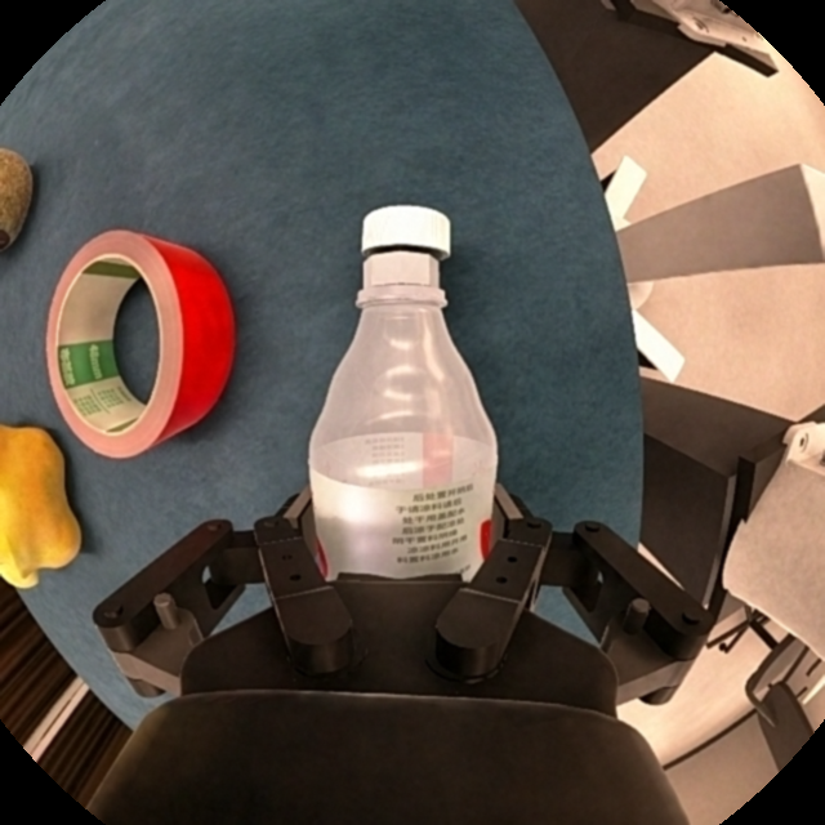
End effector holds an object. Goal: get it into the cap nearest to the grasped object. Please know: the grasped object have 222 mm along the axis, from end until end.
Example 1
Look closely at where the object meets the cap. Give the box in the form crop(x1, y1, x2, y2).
crop(230, 200, 540, 510)
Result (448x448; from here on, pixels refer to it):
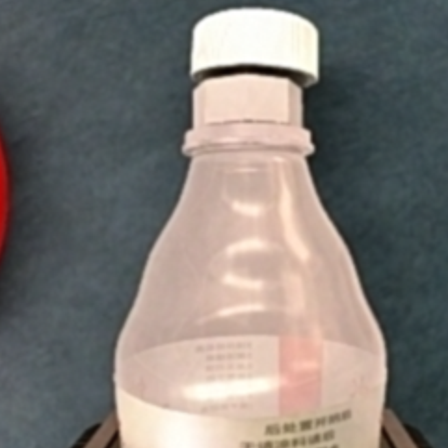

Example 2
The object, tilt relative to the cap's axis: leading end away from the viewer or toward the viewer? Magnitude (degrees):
4 degrees away

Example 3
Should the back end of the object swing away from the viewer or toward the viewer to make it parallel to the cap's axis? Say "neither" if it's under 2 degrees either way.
Away

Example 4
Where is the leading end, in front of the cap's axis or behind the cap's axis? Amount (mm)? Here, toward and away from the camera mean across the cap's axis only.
Can't tell exactly from this view: somewhere between 6 mm in front and 4 mm behind. I'd look again from closer, or from another side.

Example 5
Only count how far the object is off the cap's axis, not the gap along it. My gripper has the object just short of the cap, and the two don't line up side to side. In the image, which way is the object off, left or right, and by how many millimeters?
Left, 2 mm

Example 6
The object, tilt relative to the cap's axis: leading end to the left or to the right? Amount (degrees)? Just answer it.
2 degrees left

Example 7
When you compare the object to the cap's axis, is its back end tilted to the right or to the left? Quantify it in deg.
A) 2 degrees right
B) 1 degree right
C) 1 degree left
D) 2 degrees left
A
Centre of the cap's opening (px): (254, 78)
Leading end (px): (247, 88)
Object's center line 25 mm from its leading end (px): (247, 188)
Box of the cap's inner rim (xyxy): [198, 65, 309, 88]
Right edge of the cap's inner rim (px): (309, 80)
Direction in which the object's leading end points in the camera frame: [-0.01, -0.99, -0.17]
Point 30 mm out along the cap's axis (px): (250, 195)
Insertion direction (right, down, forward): [0.03, -0.97, -0.23]
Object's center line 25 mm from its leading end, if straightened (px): (244, 188)
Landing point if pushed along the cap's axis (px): (247, 76)
